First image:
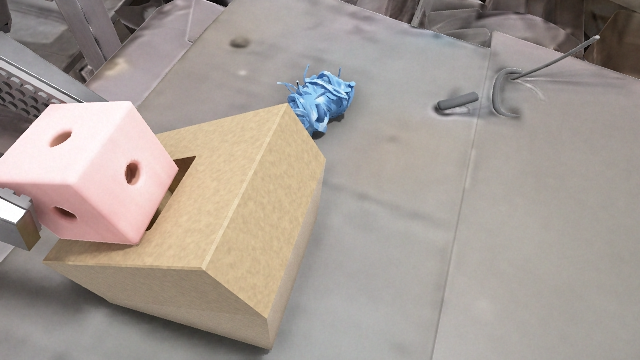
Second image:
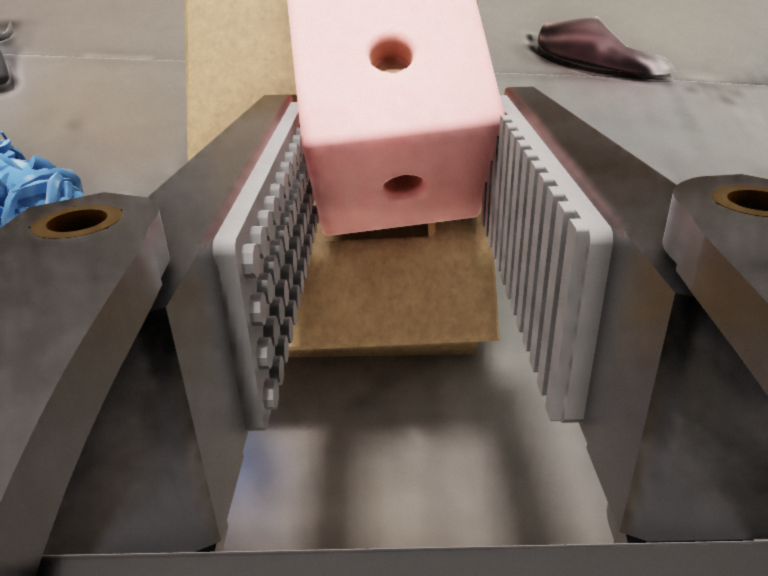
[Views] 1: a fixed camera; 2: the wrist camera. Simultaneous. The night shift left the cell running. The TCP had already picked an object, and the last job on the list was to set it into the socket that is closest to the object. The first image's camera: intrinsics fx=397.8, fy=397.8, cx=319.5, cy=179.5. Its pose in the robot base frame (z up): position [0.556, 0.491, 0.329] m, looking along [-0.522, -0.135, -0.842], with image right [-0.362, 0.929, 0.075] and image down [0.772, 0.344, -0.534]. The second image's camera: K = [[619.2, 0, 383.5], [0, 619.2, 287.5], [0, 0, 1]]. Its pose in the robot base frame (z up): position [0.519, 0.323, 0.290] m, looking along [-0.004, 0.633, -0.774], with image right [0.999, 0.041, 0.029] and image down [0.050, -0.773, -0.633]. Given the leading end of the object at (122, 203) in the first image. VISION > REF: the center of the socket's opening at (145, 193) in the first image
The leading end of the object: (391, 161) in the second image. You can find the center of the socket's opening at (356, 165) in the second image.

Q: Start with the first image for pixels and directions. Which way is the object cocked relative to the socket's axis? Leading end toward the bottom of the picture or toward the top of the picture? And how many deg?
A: 6 degrees down
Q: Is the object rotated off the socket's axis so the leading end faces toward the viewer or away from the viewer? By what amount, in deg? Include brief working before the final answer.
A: If it were straight, the object would be seen about 67° from end-on
It's seen about 53° from end-on
Its rear end leans 67 - 53 = 14° toward the viewer, so its leading end points away from the viewer
Answer: 14 degrees away
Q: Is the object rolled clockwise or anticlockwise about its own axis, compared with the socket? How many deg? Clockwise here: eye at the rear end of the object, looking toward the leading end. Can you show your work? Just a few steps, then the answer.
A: Across its leading end, its midline runs from (98, 243) to (144, 168)
Matched to the socket, that would run from (94, 242) to (147, 168)
So it's rolled about 5° anticlockwise
Answer: 5 degrees anticlockwise
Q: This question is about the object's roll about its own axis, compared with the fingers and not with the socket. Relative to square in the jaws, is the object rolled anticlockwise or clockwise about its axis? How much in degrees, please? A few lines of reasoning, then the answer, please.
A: Across its leading end, its midline runs from (98, 243) to (144, 168)
Square in the fingers, that would run from (93, 242) to (148, 168)
So it's rolled about 7° anticlockwise
Answer: 7 degrees anticlockwise
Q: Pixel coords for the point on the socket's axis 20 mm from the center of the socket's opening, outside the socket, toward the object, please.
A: (97, 153)
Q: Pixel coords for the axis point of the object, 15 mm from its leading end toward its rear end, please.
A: (93, 172)
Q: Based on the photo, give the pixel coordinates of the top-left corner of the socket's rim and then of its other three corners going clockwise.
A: (142, 165), (197, 155), (149, 231), (93, 233)
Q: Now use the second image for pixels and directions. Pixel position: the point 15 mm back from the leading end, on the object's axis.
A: (391, 112)
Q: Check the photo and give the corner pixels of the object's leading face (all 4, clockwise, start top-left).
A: (308, 107), (453, 90), (480, 218), (323, 238)
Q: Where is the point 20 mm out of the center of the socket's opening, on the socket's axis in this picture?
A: (350, 130)
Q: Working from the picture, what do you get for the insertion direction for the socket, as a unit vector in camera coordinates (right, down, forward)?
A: [0.00, 0.09, 1.00]
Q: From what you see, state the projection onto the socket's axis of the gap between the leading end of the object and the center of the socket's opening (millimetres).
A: 4.3
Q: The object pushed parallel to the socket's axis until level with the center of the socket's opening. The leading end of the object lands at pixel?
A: (391, 167)
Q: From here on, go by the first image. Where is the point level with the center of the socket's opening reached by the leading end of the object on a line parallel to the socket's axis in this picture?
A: (132, 210)
